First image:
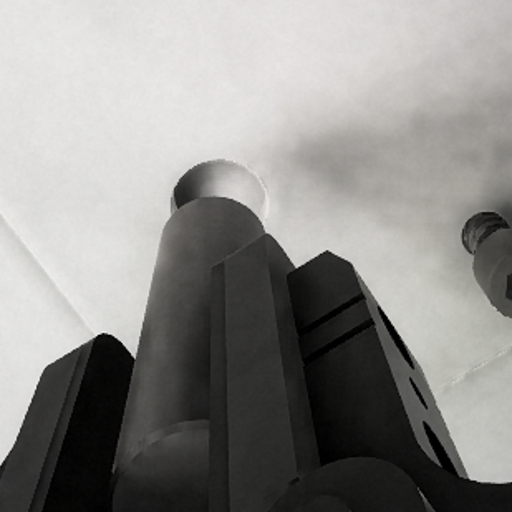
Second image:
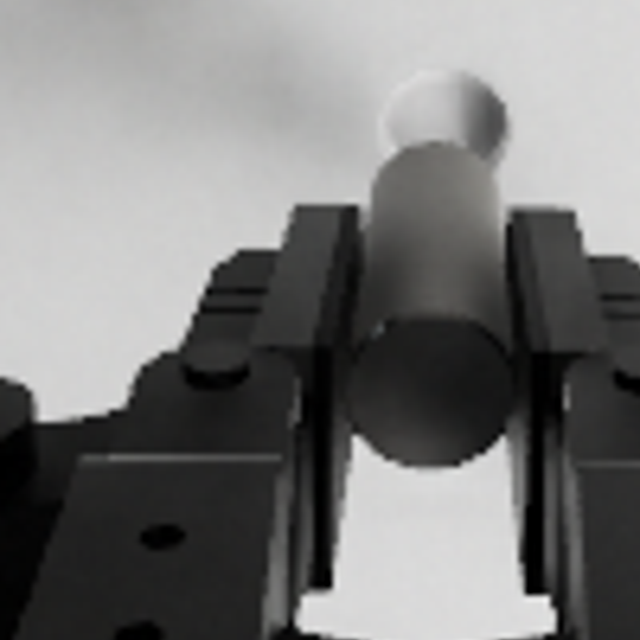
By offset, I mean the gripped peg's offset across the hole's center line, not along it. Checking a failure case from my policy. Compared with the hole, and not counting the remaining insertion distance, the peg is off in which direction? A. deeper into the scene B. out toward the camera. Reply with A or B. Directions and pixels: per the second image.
A
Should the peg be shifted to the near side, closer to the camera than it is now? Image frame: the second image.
Yes
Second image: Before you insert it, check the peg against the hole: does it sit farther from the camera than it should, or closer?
Farther
